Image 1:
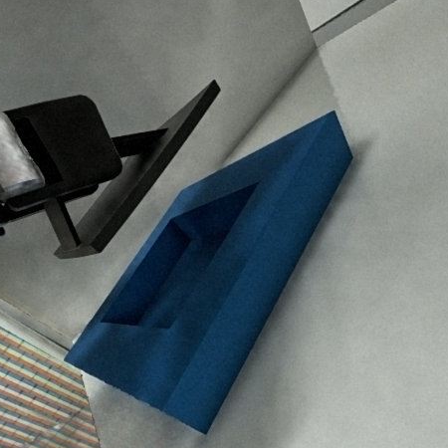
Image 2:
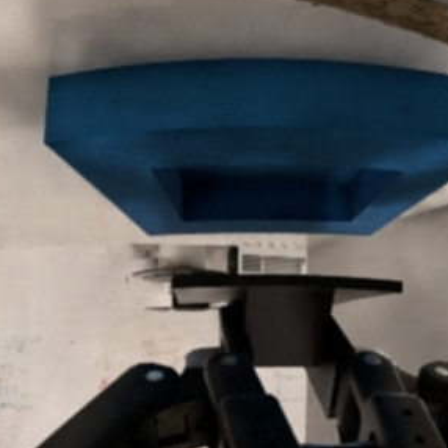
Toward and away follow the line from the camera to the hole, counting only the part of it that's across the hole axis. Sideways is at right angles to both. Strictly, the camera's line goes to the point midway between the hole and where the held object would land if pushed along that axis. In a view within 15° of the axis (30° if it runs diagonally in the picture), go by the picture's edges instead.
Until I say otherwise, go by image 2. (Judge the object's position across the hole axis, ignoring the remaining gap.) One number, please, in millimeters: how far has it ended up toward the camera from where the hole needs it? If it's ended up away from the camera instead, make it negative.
-9.3 mm
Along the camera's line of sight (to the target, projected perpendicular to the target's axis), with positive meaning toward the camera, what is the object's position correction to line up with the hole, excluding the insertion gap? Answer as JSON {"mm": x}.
{"mm": 9.3}
